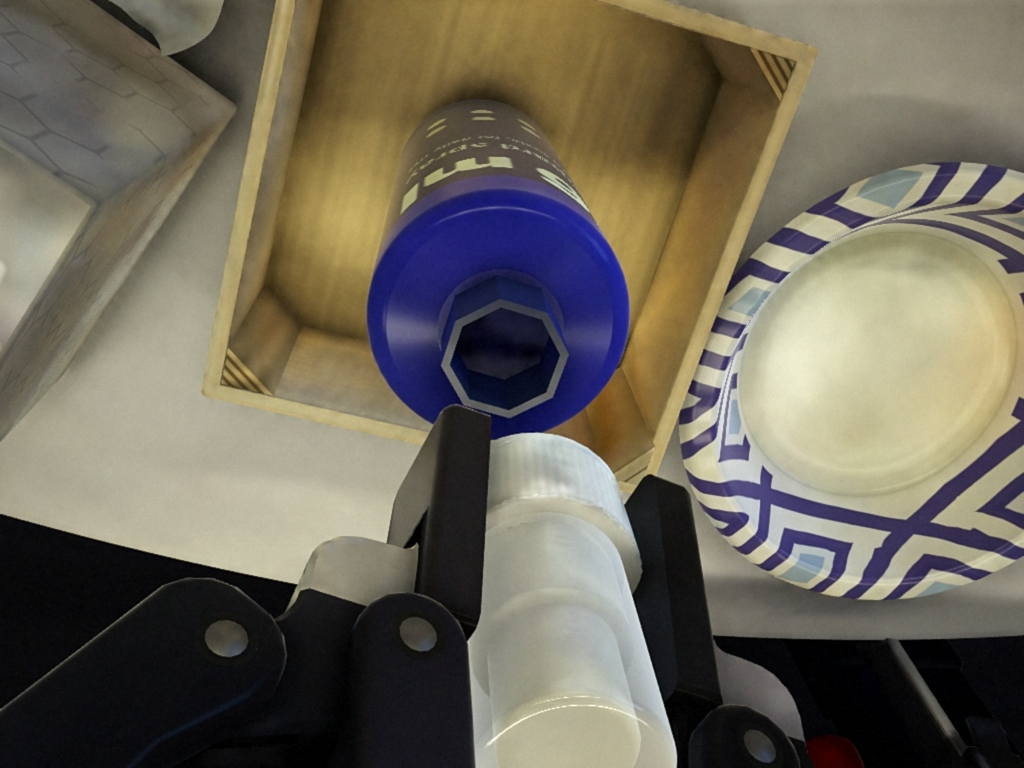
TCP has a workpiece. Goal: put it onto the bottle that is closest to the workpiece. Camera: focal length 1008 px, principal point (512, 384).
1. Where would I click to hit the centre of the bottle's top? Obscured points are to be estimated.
(504, 360)
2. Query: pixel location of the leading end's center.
(529, 516)
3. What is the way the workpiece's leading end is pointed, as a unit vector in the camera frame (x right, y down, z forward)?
[-0.07, -0.40, 0.91]
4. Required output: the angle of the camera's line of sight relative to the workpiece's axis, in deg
32 degrees
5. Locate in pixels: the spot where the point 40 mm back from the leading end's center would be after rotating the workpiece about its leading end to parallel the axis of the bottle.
(555, 699)
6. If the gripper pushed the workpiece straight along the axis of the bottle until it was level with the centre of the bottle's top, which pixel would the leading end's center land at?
(515, 421)
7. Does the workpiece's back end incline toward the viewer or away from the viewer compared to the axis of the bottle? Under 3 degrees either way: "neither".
neither
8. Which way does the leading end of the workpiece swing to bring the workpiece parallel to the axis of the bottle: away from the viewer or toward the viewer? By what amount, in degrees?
Away, 1 degree
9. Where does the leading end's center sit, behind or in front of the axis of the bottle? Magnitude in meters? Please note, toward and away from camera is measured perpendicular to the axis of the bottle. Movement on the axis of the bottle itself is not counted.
Behind, 0.0119 m
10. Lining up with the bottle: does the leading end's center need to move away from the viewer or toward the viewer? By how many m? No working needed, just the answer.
Toward, 0.0119 m
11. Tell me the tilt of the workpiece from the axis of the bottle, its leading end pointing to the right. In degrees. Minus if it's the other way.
-1
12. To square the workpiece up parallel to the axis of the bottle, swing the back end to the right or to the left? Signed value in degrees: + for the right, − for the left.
-1
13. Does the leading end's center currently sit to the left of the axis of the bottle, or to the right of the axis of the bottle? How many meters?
Right, 0.0004 m
